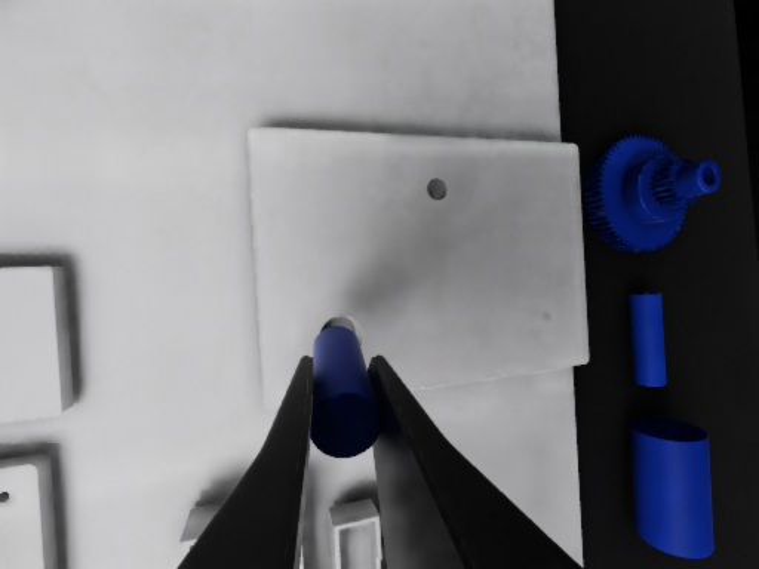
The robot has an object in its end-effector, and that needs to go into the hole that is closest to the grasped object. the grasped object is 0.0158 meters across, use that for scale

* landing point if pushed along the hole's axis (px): (327, 340)
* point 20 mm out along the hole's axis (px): (352, 345)
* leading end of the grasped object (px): (336, 347)
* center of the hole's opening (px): (341, 337)
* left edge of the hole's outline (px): (319, 338)
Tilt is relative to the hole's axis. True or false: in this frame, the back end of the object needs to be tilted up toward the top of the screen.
True
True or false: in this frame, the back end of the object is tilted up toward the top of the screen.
False
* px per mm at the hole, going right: 2.5
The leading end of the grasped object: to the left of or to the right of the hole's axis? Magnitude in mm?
left, 5.4 mm
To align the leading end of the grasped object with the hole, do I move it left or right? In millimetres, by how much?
right, 5.4 mm
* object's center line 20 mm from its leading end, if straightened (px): (348, 358)
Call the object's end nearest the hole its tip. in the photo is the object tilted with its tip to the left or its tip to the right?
right
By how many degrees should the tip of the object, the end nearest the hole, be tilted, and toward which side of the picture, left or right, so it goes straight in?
7° to the left
